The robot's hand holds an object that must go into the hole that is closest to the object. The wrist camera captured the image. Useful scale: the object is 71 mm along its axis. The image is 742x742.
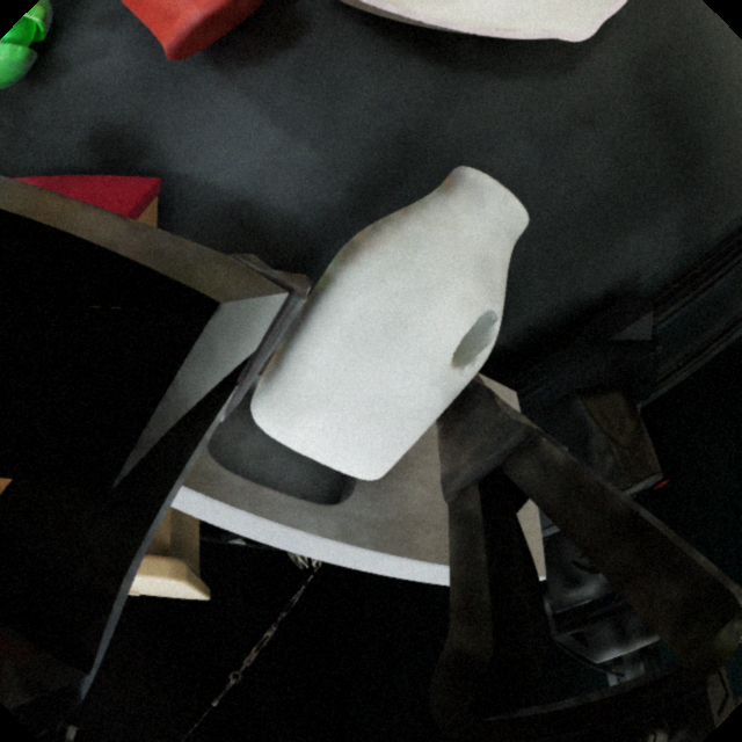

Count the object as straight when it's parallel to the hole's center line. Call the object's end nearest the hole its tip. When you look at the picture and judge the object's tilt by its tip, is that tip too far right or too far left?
The tip is too far left.
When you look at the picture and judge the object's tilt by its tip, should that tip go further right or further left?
The tip should go further right.
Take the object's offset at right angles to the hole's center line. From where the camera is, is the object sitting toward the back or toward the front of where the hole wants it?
back
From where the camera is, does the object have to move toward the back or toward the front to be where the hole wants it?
front
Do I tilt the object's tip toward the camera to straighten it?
No.
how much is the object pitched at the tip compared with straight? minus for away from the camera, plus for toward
+20°
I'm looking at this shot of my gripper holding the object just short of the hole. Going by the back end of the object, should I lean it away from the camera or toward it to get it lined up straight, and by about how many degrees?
Toward the camera, 20°
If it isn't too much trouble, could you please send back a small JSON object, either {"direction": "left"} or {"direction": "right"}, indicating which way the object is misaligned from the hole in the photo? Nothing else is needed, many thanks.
{"direction": "right"}
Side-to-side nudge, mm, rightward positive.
-5.7 mm
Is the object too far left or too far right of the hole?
right
